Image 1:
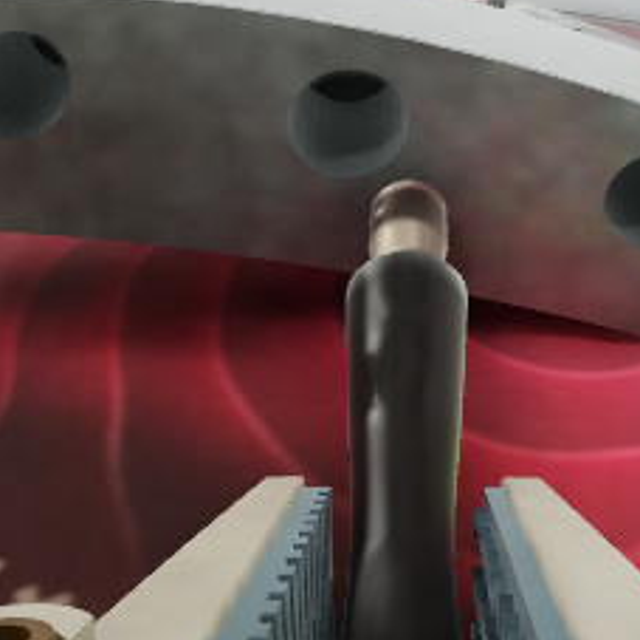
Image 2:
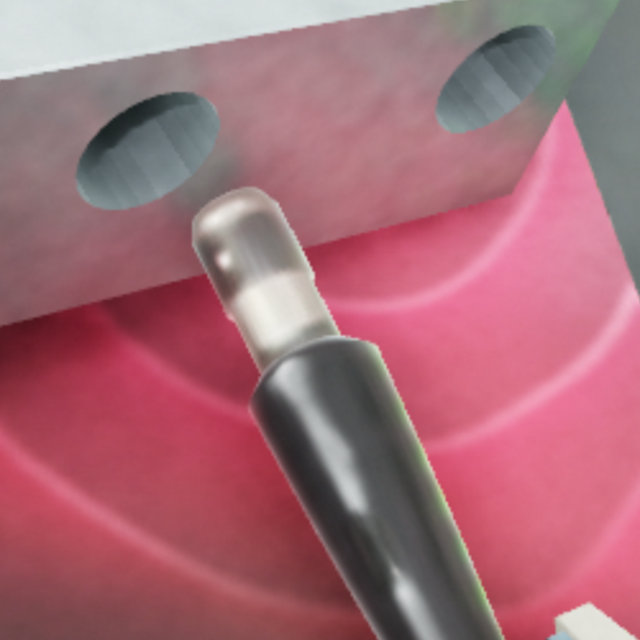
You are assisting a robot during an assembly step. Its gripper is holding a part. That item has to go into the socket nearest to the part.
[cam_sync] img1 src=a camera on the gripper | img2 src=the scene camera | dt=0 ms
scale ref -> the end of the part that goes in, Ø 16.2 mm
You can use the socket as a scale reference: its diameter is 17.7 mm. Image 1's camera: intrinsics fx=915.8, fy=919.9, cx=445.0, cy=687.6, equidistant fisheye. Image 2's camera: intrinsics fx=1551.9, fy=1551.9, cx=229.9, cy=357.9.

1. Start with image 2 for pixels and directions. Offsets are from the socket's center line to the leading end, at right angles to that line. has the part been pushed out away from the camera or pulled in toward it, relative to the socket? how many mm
pushed out away from the camera, 14.9 mm
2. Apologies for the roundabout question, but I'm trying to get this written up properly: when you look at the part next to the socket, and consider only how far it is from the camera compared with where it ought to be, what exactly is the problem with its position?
It's too far from the camera
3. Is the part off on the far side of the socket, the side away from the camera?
Yes
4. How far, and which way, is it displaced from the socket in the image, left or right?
4.0 mm right
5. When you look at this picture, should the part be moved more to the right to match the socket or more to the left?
left
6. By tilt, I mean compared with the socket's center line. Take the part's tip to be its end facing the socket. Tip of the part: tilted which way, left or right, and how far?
7° to the right
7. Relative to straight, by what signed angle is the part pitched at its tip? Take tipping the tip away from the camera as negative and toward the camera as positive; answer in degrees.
+6°
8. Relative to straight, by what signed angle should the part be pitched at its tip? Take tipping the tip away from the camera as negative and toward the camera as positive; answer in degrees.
-6°
